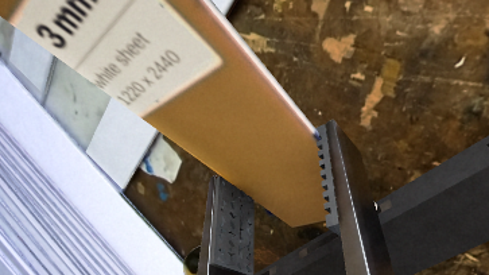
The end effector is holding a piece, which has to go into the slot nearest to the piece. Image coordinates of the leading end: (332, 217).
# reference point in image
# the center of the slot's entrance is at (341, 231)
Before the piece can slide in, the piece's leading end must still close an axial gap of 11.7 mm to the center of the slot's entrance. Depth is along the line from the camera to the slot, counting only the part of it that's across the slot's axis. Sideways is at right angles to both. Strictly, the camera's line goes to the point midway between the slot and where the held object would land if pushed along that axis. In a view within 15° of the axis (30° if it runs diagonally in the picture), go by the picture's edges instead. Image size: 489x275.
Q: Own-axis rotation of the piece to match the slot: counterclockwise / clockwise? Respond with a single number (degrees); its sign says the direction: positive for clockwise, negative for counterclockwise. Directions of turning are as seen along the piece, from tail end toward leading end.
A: -14
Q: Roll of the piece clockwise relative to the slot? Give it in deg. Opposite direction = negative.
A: 14
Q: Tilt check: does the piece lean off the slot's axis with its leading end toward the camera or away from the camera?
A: Away
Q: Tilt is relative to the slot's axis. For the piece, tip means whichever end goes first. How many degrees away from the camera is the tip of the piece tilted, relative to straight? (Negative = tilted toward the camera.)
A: 13°
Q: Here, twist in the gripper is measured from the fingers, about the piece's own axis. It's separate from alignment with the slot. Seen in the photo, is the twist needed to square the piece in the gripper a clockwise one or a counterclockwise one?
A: It's a counterclockwise twist.
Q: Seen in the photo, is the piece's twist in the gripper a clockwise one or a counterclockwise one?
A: It's a clockwise twist.
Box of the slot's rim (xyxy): [306, 205, 381, 254]
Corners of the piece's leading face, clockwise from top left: (293, 223), (377, 205), (377, 210), (293, 228)
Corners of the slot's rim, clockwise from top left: (306, 248), (379, 205), (381, 211), (307, 254)
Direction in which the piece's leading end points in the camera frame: [0.54, 0.48, 0.69]
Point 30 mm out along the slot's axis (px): (303, 202)
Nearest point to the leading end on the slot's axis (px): (327, 220)
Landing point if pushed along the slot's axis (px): (346, 228)
